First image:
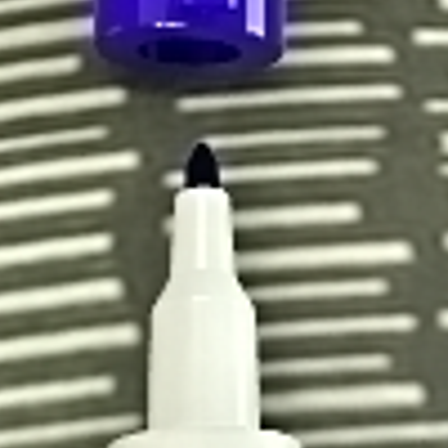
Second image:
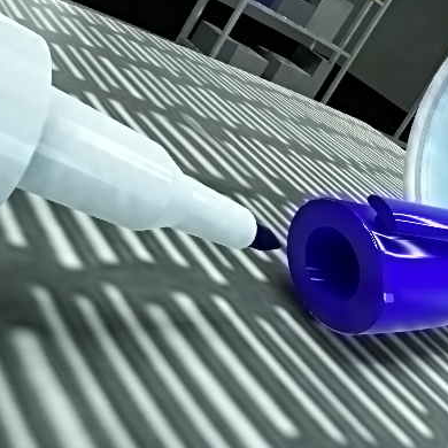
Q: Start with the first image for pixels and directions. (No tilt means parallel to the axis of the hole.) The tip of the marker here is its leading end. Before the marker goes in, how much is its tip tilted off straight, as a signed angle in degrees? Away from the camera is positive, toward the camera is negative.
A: +13.4°
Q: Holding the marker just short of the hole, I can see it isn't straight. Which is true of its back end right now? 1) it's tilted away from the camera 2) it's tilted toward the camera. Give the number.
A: 2
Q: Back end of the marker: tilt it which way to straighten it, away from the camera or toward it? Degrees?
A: Away from the camera, 13.4°
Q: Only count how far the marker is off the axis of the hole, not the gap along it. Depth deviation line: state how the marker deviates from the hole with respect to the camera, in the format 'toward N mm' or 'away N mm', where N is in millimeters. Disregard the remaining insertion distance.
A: toward 3 mm
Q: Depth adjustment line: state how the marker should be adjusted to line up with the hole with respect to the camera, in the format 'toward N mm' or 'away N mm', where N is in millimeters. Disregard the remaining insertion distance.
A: away 3 mm
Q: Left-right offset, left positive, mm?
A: -2 mm
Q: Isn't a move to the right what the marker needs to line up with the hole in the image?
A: No
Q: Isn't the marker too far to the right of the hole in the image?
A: Yes
